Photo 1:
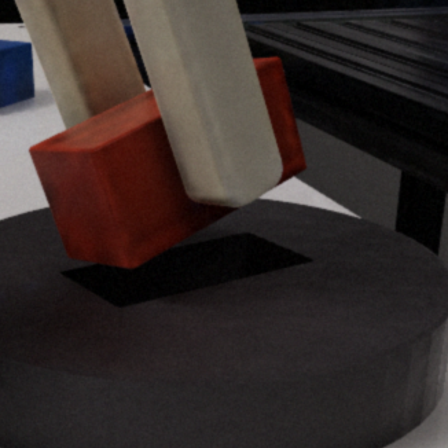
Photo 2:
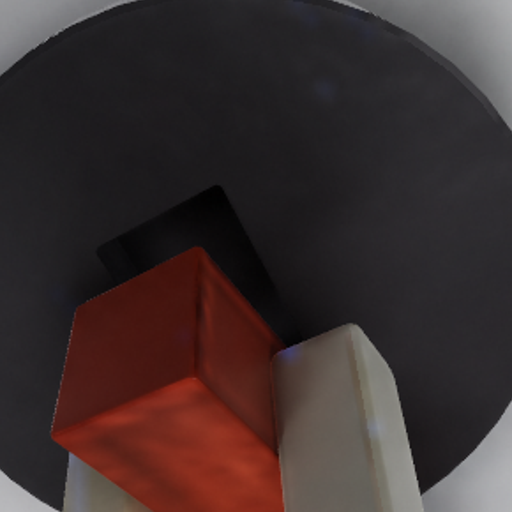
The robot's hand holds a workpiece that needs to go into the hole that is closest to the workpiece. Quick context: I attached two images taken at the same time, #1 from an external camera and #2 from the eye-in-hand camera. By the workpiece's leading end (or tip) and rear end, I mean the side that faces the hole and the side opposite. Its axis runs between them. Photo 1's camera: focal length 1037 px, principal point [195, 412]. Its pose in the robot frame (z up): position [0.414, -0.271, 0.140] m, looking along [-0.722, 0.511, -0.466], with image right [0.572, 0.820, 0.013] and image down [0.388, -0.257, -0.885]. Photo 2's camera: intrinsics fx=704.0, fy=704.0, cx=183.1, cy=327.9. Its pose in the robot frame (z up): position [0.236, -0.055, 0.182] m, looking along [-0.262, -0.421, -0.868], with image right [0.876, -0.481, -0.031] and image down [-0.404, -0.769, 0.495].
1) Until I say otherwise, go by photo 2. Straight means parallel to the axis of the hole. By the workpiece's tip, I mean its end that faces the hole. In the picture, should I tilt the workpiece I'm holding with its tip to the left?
Yes
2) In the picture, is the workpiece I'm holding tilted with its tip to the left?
No
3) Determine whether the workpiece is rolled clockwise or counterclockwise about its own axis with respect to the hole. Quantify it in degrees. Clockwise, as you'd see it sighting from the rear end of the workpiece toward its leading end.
Counterclockwise, 5.2°
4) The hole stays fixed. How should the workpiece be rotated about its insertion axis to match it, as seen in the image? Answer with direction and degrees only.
clockwise 5.2 degrees
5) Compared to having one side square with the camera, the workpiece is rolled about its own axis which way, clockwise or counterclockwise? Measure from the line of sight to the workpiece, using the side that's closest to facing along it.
Counterclockwise
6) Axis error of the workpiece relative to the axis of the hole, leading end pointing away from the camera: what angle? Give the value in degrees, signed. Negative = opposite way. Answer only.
-17.1
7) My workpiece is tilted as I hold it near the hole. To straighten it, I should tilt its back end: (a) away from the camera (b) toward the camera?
b
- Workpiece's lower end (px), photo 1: [189, 213]
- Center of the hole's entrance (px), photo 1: [189, 266]
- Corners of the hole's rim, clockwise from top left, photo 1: [58, 272], [248, 231], [315, 260], [117, 308]
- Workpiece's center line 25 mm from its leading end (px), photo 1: [160, 117]
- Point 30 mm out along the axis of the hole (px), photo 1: [190, 150]
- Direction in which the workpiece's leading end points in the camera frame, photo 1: [0.28, 0.84, 0.47]
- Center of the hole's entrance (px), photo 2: [224, 333]
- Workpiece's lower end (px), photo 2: [224, 368]
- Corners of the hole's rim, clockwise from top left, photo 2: [92, 248], [219, 183], [340, 409], [227, 454]
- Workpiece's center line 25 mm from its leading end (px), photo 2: [224, 477]
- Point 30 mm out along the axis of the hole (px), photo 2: [227, 416]
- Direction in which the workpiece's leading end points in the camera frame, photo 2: [0.04, -0.73, 0.68]
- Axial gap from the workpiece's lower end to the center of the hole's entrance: 14.1 mm
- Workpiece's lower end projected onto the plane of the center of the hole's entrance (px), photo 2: [222, 333]
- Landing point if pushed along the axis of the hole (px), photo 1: [189, 265]
